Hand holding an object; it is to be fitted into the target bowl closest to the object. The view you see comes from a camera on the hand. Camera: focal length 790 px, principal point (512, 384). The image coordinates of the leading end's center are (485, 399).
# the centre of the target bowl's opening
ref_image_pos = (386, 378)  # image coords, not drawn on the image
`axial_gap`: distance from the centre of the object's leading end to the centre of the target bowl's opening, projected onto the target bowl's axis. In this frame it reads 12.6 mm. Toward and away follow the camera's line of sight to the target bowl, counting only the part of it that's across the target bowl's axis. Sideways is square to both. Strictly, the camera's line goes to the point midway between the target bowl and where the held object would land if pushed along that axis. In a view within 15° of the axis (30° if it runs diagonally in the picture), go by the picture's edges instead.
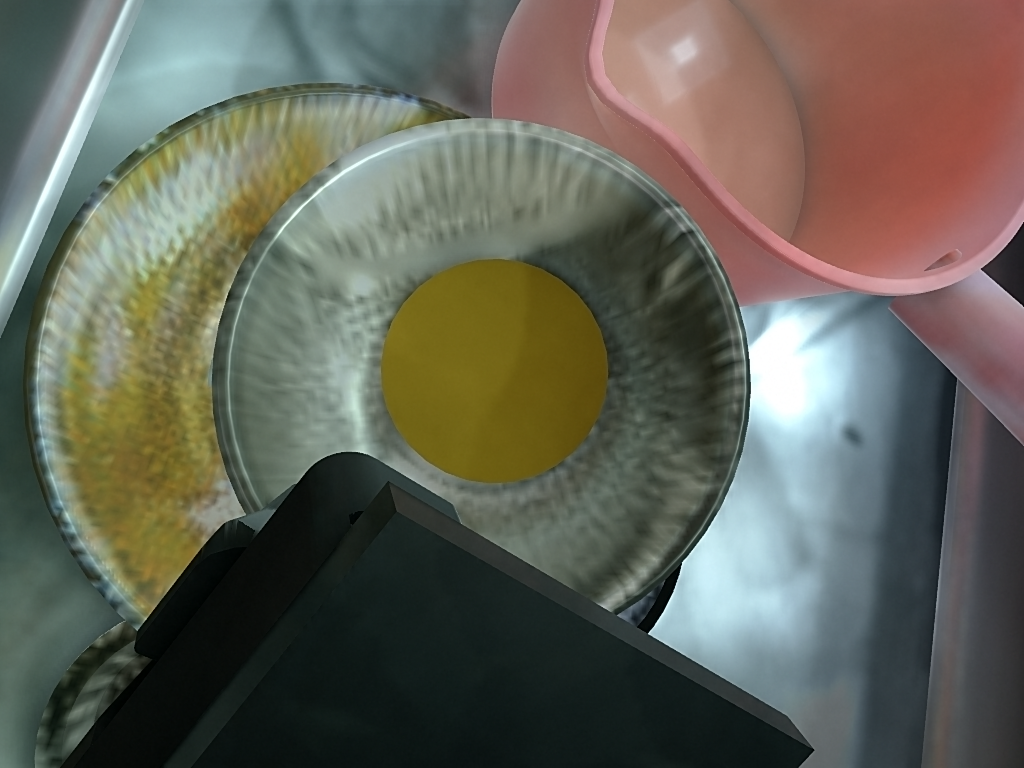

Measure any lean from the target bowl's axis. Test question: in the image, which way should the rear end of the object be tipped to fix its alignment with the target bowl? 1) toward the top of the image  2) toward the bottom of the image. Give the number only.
2
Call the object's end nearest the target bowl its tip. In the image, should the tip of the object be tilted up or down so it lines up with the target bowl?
up
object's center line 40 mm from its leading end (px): (484, 378)
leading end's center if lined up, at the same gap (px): (398, 371)
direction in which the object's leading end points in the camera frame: [-0.03, 0.14, 0.99]
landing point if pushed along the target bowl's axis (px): (469, 405)
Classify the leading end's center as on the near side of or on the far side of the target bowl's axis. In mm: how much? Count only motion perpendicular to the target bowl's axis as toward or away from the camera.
far side, 19 mm
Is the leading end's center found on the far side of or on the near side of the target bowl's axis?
far side
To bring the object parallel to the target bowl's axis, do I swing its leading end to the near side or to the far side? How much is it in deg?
near side, 20°
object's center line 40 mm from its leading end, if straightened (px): (548, 377)
